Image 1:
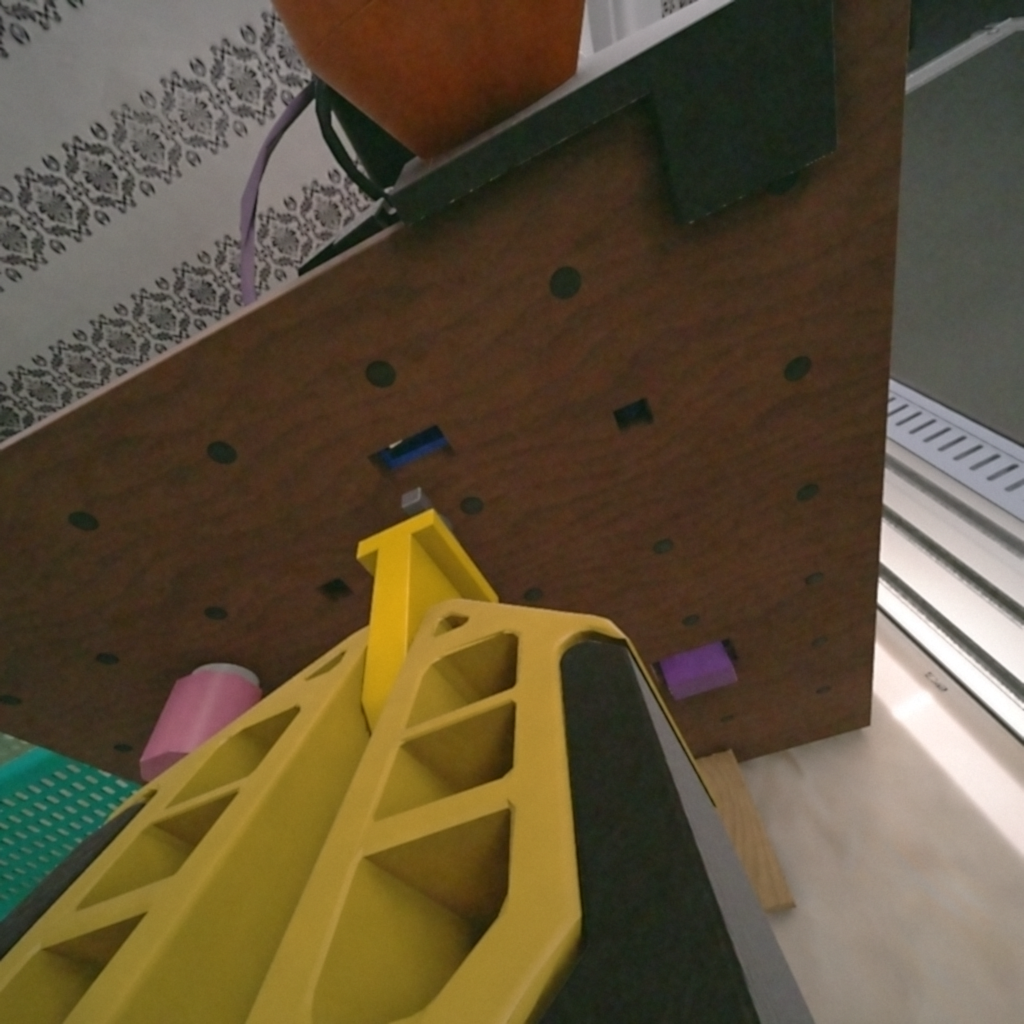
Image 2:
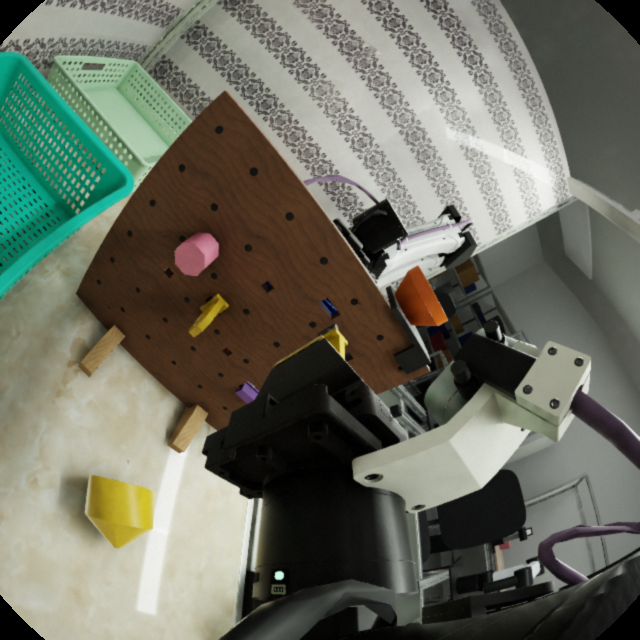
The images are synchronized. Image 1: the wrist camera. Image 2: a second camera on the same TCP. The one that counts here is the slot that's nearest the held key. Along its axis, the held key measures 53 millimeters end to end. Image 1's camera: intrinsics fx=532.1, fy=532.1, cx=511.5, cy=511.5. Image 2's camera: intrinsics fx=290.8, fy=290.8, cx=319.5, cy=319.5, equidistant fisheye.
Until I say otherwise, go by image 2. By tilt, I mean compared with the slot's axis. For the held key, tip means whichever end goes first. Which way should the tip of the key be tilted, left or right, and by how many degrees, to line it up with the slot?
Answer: Right, 4 degrees

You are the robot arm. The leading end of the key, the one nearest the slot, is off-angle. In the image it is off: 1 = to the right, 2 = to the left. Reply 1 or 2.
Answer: 2

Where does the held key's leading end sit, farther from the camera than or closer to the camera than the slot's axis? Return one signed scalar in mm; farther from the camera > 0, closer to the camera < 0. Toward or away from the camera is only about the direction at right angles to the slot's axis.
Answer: 4.4

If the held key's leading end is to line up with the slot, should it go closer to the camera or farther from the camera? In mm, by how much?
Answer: Closer, 4.4 mm
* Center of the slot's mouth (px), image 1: (411, 455)
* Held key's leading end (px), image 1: (432, 519)
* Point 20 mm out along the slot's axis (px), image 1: (408, 514)
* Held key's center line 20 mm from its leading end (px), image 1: (432, 592)
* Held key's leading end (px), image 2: (327, 330)
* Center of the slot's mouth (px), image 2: (329, 309)
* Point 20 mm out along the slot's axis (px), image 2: (326, 323)
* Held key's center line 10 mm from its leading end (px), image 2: (327, 338)
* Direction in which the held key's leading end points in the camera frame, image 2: [0.04, -0.55, 0.83]
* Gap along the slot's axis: 21.9 mm
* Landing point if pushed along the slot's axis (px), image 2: (330, 313)
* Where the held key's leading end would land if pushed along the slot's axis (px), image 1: (432, 454)
